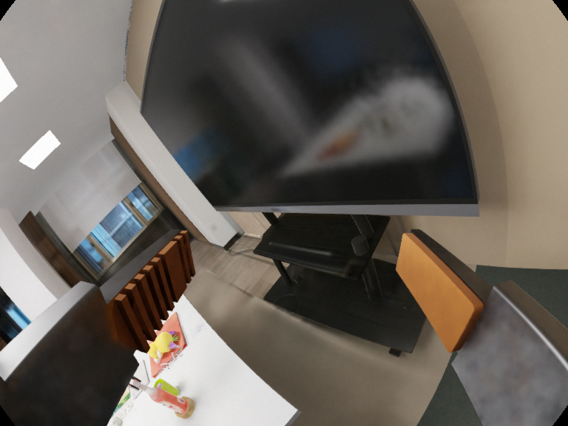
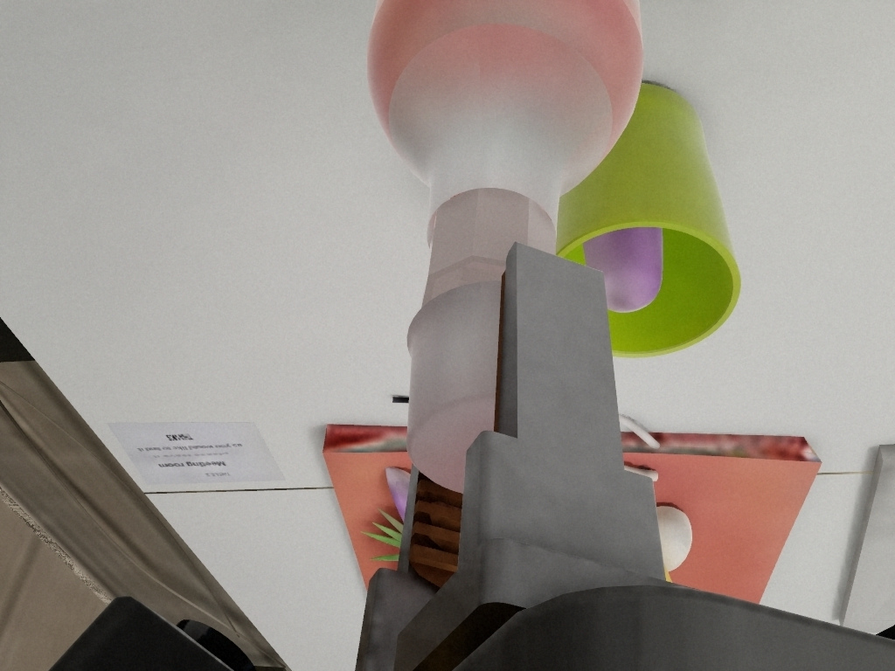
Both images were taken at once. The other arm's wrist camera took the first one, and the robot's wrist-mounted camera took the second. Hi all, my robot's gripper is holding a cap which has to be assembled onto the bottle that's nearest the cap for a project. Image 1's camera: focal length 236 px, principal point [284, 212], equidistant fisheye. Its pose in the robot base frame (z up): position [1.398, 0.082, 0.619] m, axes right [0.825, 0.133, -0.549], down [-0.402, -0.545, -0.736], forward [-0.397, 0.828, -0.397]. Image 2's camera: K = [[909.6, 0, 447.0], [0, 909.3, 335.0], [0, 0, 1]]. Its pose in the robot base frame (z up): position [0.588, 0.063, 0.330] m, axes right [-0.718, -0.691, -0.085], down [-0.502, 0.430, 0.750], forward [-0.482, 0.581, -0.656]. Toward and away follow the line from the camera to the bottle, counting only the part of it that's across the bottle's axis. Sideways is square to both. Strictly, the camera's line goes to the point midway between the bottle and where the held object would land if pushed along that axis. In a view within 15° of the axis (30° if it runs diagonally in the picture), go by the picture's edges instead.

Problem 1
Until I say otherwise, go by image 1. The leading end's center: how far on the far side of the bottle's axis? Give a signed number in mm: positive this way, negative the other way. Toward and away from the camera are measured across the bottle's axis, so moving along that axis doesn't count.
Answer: 1.7
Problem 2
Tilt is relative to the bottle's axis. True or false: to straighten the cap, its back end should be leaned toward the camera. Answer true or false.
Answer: true
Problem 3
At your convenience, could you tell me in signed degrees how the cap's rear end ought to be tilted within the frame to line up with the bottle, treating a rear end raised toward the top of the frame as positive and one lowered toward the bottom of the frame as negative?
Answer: +2°
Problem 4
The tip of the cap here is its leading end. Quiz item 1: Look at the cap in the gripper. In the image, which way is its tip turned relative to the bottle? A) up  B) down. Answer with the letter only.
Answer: A
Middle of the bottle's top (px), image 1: [141, 386]
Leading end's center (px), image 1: [139, 385]
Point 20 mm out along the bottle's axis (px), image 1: [136, 383]
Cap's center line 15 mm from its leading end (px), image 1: [135, 383]
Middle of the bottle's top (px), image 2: [486, 304]
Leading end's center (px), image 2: [498, 343]
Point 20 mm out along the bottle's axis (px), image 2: [479, 392]
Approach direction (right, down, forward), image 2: [0.08, -0.75, 0.66]
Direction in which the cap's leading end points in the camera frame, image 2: [0.02, -0.76, 0.64]
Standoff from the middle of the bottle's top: 9.0 mm
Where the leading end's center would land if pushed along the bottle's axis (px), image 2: [500, 305]
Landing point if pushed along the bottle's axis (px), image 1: [141, 386]
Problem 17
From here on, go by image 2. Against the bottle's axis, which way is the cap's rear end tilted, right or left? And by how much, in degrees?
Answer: 4 deg right
